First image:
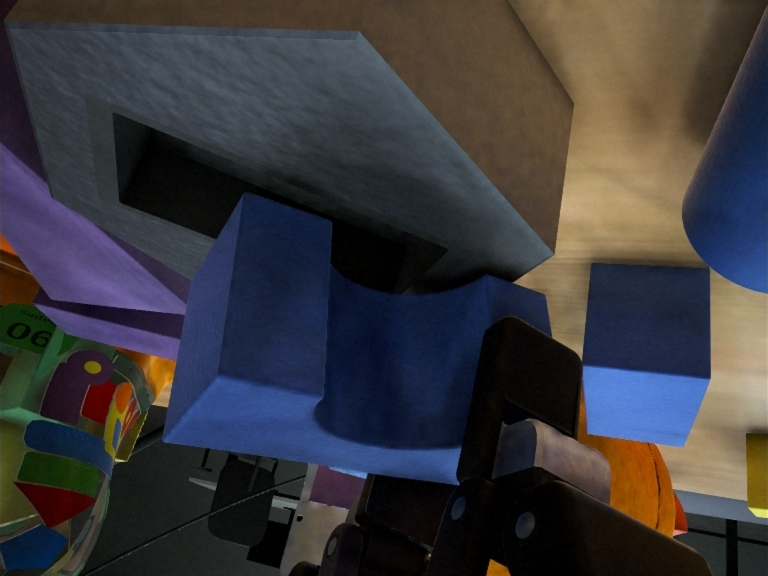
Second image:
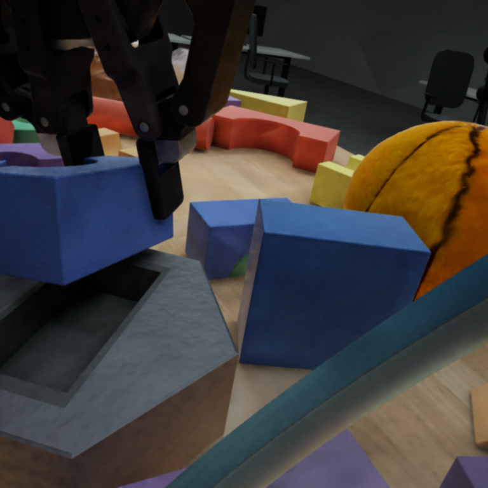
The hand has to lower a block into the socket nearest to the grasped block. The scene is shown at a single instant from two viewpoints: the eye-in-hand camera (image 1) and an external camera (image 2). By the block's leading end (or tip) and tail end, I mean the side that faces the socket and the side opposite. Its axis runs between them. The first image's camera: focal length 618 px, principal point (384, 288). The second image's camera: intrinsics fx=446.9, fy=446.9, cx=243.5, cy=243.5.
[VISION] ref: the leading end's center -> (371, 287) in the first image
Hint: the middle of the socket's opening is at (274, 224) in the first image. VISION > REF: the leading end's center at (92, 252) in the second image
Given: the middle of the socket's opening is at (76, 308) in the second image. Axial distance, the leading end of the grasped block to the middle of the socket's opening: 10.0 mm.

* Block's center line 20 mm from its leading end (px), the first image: (370, 366)
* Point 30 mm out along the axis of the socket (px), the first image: (233, 337)
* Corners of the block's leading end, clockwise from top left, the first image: (245, 188), (547, 292), (453, 352), (189, 281)
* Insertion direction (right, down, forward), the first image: [0.23, -0.87, 0.43]
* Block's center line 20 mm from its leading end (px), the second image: (88, 206)
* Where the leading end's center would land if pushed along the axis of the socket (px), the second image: (92, 271)
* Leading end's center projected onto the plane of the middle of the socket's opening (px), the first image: (381, 250)

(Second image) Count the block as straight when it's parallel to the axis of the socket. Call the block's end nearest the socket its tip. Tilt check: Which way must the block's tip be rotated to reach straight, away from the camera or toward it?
The tip must be rotated 14° away from the camera.

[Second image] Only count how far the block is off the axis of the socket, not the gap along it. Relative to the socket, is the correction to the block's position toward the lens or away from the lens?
Toward the lens

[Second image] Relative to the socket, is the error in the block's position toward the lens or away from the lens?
Away from the lens

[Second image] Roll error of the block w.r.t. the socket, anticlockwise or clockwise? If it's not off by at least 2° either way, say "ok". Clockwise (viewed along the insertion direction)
Clockwise

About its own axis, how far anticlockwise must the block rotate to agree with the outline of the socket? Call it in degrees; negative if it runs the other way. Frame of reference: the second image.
+9

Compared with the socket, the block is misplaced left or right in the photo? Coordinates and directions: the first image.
Right
